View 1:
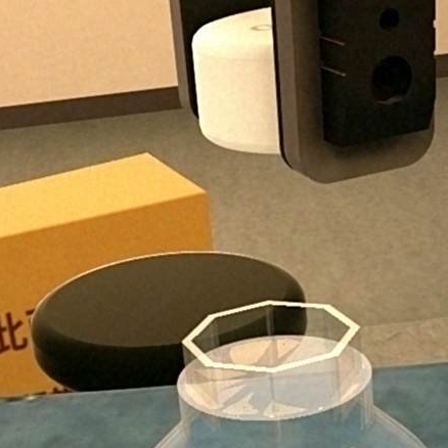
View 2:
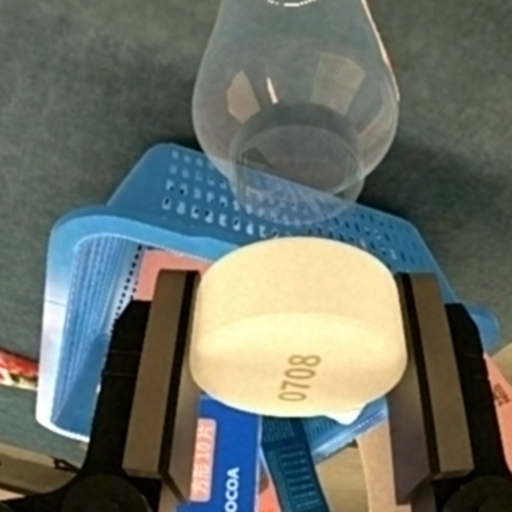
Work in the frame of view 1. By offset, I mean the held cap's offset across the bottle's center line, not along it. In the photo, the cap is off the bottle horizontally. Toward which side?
The right side

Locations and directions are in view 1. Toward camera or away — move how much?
4.8 mm toward the camera.

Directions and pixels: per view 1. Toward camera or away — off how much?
4.8 mm away from the camera.
